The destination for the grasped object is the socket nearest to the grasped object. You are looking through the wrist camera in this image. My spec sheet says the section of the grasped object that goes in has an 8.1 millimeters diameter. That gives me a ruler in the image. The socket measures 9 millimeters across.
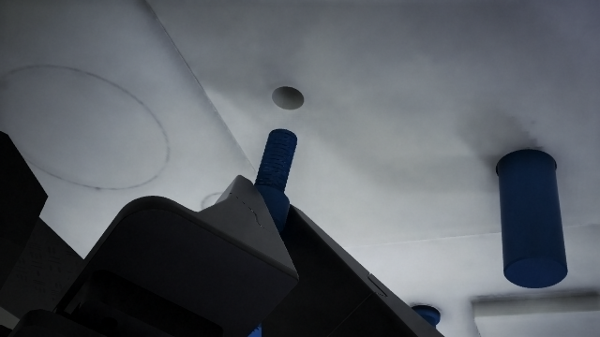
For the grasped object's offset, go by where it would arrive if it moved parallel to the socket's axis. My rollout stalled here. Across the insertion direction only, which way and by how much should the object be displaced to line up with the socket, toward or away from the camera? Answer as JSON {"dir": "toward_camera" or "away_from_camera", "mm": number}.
{"dir": "toward_camera", "mm": 4.7}
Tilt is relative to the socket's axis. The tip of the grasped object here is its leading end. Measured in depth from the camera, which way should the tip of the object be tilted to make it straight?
Away from the camera
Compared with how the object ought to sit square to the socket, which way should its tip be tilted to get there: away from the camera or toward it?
Away from the camera
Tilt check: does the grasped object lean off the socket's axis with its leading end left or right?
right
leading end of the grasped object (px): (283, 137)
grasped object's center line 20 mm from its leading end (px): (266, 197)
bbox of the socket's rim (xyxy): [271, 87, 303, 110]
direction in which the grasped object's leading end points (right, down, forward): [0.20, -0.81, 0.55]
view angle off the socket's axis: 46°
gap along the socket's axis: 1.04 cm
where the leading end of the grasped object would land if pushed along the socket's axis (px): (288, 110)
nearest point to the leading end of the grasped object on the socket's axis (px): (282, 125)
